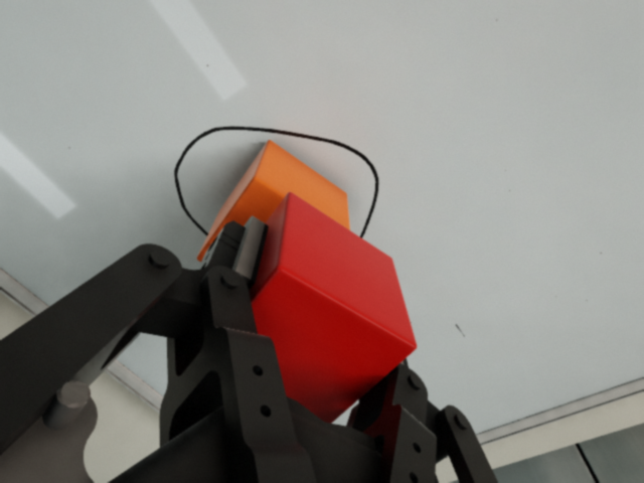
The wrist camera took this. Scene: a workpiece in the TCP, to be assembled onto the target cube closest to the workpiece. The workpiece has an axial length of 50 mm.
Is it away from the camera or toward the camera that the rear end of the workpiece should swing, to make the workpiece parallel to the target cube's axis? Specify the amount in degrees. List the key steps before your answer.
Leading end at x=306, y=269
50 mm back along its center line: x=302, y=362
If it were straight, that would be at x=298, y=364
The difference has a component of 3.0 px toward the camera
At about 2.32 px/mm, that's 3.0 / 2.32 = 1.3 mm
Its rear end leans asin(1.3 / 50) = 1° that way, so its leading end points away from the camera
Answer: away, 1°
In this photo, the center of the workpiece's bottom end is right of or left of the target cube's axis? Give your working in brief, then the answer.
Leading end at x=306, y=269, target cube at x=272, y=251
Gap along the axis ≈ 15.7 mm
Pushed straight on, it lands at x=308, y=248
Its miss has a component of 34.6 px right
Scale that way ≈ 2.29 px/mm
Offset = 34.6 / 2.29 = 15.1 mm
Answer: right
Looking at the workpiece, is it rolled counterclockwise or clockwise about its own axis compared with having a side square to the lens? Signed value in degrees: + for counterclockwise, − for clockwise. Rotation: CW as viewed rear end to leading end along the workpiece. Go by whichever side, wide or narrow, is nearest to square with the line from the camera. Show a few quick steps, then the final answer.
Across its leading end, its midline runs from x=253, y=237 to x=354, y=298
Square to the camera, that would run from x=244, y=266 to x=367, y=271
So it's rolled about 33° clockwise
Answer: -33
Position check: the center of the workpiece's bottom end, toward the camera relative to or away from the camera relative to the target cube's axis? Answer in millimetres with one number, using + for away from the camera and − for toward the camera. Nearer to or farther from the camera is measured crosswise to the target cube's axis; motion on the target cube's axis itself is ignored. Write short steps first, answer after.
Leading end at x=306, y=269, target cube at x=272, y=251
Gap along the axis ≈ 15.7 mm
Pushed straight on, it lands at x=308, y=248
Its miss has a component of 8.0 px toward the camera
Scale that way ≈ 1.92 px/mm
Offset = 8.0 / 1.92 = 4.2 mm
Answer: -4.2
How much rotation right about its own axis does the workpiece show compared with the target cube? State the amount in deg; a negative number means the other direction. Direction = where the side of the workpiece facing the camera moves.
0
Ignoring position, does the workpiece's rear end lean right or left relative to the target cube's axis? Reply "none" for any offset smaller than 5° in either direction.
none
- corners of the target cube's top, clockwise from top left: x=253, y=177, x=352, y=242, x=288, y=312, x=195, y=260
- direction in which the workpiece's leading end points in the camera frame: [-0.01, -0.50, 0.86]
